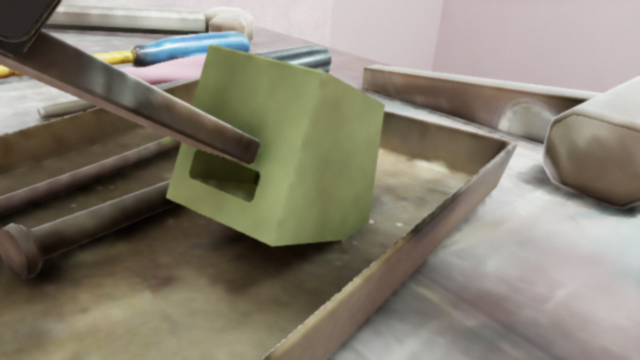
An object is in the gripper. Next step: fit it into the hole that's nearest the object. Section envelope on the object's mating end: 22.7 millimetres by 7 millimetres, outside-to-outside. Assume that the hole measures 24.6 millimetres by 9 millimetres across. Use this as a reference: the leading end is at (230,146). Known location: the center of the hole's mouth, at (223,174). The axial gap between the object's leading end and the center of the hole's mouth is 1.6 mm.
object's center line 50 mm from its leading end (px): (58,66)
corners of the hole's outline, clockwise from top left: (196,147), (261,172), (252,203), (187,176)
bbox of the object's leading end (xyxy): [201, 128, 261, 166]
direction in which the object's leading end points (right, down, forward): [0.56, 0.27, 0.78]
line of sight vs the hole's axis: 38.7°
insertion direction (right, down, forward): [0.46, 0.07, 0.88]
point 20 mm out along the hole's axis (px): (172,168)
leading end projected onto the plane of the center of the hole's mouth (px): (233,146)
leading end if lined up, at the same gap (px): (219,174)

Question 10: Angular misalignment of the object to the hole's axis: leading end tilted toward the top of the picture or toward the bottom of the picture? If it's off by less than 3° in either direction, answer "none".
down

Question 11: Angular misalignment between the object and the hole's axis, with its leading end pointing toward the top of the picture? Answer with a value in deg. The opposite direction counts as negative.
-10.8

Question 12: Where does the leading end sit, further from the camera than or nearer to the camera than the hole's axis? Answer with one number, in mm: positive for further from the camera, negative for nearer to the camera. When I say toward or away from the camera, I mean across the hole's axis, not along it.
-2.2

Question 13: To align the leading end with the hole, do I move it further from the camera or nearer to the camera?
further

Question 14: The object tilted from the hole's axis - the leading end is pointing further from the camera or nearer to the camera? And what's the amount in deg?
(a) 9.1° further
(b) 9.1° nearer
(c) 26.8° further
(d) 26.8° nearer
b

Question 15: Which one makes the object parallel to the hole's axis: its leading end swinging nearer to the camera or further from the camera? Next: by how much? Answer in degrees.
further, 9.1°

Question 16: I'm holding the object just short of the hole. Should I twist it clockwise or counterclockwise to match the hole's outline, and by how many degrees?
Clockwise, 3.1 degrees.

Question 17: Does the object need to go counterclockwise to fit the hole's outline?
No
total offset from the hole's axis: 8.5 mm
